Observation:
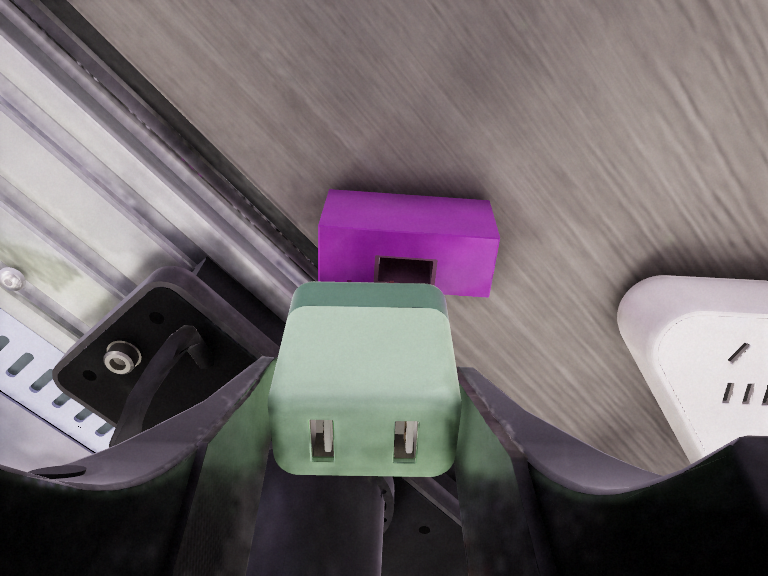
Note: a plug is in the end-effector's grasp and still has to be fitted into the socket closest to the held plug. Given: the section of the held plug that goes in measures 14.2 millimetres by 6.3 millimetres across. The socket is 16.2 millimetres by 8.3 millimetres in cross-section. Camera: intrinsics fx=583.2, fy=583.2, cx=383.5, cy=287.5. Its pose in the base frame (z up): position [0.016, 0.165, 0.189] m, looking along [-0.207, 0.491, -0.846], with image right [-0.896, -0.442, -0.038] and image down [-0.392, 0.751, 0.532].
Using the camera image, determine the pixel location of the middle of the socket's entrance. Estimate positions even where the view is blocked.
(405, 271)

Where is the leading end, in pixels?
(370, 287)

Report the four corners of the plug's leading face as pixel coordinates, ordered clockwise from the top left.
(346, 278), (394, 279), (393, 296), (347, 295)

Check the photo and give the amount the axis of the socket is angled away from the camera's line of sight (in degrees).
30 degrees

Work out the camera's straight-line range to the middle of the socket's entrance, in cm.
17.6 cm

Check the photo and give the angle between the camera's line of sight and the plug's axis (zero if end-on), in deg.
33 degrees

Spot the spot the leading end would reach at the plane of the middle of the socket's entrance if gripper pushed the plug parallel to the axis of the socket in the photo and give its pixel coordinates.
(370, 284)

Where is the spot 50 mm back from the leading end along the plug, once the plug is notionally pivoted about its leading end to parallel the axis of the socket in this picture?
(358, 402)

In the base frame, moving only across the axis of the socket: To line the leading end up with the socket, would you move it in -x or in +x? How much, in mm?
-x, 7 mm

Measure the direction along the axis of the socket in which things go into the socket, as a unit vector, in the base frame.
[0.00, 0.00, -1.00]

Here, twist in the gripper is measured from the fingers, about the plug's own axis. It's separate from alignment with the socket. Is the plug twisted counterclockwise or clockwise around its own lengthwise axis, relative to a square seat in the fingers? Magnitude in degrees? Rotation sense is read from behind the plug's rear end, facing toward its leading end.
0 degrees

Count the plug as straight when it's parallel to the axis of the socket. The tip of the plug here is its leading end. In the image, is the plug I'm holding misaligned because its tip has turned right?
No

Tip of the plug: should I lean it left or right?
Right.

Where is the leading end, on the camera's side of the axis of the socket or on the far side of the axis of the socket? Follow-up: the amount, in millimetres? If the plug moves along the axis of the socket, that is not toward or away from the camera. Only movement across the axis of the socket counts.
Far side, 5 mm

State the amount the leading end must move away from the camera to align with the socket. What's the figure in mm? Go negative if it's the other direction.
-5

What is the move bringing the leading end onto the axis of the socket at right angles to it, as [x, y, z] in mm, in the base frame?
[-7.2, -8.9, 0.0]

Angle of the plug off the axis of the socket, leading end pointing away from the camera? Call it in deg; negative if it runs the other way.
-1
